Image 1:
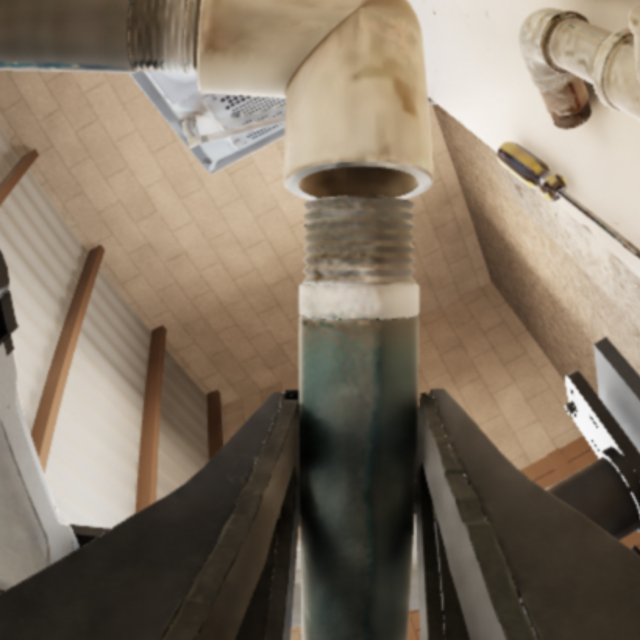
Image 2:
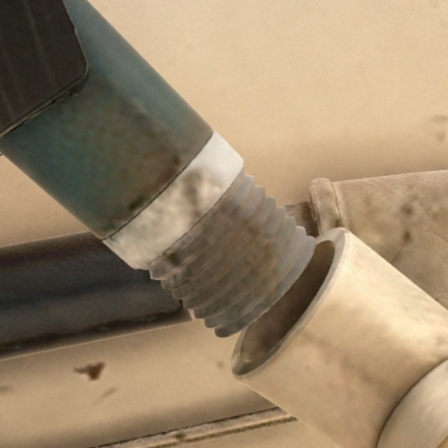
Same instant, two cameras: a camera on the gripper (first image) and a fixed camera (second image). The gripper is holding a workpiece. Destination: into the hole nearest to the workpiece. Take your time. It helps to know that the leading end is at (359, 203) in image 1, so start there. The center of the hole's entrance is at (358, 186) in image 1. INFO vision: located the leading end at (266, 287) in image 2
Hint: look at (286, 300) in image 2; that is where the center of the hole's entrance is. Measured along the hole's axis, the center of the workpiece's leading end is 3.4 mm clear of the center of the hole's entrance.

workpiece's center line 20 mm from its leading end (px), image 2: (156, 183)
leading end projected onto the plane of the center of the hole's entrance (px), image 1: (358, 185)
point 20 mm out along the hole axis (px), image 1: (360, 296)
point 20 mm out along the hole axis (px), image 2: (167, 213)
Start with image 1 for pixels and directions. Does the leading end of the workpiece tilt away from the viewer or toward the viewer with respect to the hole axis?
toward
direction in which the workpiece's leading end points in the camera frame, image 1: [0.00, -0.99, 0.15]
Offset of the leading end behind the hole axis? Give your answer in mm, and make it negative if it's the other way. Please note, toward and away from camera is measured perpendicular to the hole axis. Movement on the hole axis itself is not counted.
-0.2
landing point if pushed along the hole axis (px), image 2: (285, 301)
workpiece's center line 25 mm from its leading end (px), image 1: (358, 343)
